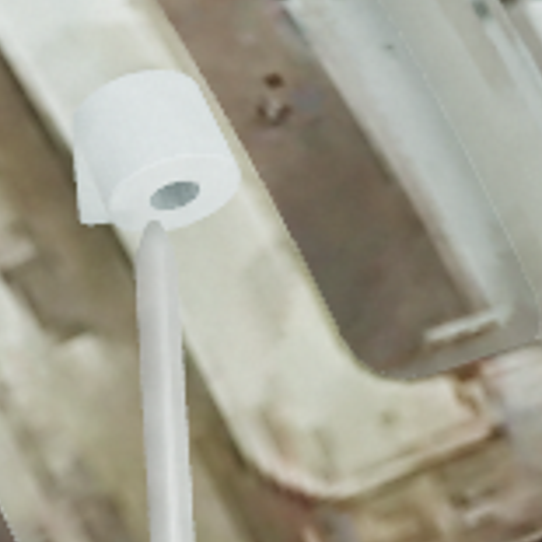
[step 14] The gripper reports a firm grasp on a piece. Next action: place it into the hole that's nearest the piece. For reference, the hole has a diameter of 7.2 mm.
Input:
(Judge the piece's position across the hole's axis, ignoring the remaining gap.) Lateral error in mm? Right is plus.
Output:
-4 mm
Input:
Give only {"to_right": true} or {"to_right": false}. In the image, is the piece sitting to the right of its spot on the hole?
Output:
{"to_right": false}
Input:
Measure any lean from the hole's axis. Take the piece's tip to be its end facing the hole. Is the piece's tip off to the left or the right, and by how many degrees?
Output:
The right, 15°
